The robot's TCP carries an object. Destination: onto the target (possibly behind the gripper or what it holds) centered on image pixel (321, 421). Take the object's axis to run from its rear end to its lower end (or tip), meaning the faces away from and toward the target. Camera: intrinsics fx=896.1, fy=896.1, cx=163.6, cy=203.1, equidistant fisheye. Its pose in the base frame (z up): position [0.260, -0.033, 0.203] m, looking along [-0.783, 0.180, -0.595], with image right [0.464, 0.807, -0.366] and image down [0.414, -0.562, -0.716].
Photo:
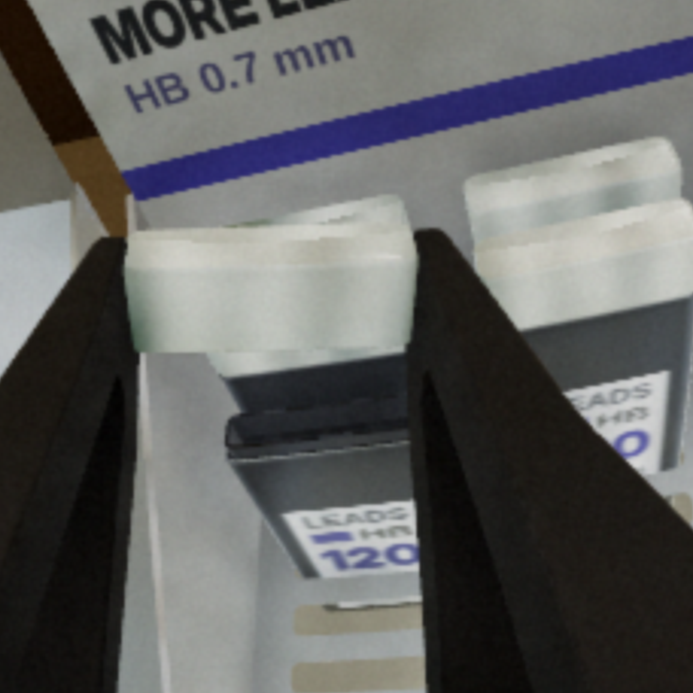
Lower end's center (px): (271, 330)
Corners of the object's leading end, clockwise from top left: (137, 312), (405, 303), (414, 347), (129, 355)
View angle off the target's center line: 37°
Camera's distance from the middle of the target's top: 13.5 cm
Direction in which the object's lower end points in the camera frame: [0.09, 0.86, 0.50]
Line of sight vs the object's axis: 51°
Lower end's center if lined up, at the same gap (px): (256, 275)
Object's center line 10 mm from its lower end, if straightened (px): (245, 272)
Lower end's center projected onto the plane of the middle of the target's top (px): (336, 472)

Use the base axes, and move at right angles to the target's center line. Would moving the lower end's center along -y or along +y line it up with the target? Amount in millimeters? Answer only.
+y, 3.8 mm

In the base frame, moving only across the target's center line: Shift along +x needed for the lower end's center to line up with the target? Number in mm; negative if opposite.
-8.6

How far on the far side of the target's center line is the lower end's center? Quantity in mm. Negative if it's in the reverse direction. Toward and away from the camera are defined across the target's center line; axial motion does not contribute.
-9.4

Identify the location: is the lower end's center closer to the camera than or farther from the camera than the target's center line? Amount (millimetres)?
Closer, 9.4 mm

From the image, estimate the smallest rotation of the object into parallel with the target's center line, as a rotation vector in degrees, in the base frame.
[19, 0, 0]

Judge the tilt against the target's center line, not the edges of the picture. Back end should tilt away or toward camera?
toward

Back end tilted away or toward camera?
away

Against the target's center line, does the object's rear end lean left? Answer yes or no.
No

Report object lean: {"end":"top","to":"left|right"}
{"end":"top","to":"right"}

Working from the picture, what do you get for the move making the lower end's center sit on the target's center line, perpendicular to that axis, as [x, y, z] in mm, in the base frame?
[-8.6, 3.8, 0.0]

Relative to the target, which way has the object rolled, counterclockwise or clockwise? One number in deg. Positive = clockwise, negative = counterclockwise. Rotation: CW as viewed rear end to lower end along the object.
-6

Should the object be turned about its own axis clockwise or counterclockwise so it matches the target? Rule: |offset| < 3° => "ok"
Clockwise
